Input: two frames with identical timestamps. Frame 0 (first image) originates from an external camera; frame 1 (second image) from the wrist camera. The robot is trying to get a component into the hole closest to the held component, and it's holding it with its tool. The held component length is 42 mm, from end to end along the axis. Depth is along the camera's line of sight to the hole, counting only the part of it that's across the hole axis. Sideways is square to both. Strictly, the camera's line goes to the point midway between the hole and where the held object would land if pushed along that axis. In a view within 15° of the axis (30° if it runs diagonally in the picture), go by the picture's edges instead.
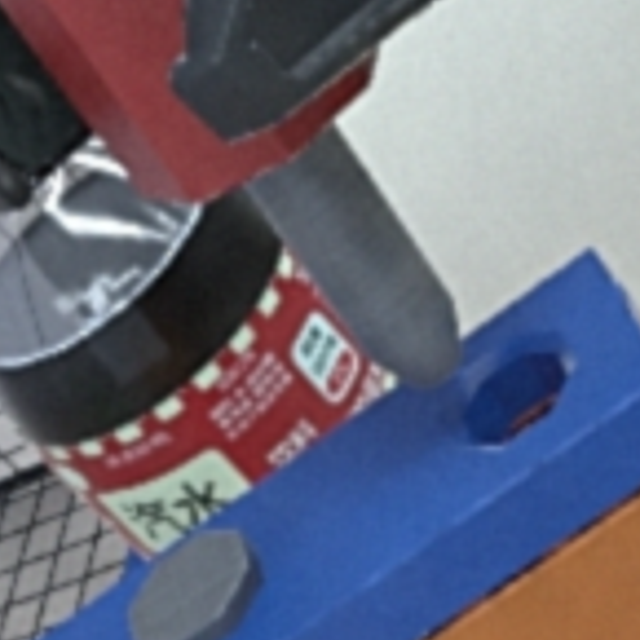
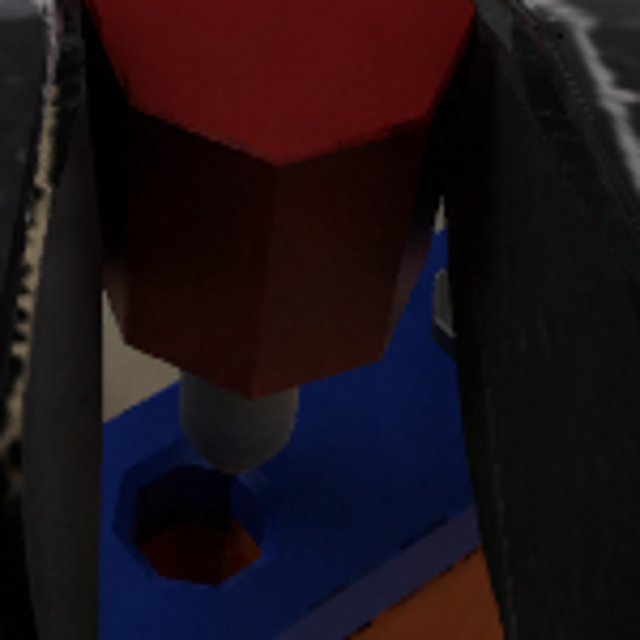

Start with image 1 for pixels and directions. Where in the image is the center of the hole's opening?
(507, 389)

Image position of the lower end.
(439, 371)

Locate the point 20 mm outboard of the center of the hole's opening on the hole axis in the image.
(338, 187)

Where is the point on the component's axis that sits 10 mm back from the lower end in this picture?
(361, 258)

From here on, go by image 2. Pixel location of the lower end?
(233, 444)

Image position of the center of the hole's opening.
(198, 514)

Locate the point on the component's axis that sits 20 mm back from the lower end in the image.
(252, 263)

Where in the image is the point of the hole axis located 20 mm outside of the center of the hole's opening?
(213, 305)

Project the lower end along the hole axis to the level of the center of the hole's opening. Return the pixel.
(229, 488)

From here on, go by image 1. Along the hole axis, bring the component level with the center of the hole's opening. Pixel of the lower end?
(476, 414)

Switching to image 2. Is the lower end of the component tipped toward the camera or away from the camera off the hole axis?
away

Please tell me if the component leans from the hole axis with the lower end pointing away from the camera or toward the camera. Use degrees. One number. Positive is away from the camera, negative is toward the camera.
+7

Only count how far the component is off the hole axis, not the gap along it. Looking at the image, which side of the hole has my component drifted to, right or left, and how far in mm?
Right, 1.8 mm

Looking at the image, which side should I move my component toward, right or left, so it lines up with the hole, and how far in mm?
Left, 1.8 mm

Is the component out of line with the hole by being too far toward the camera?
No
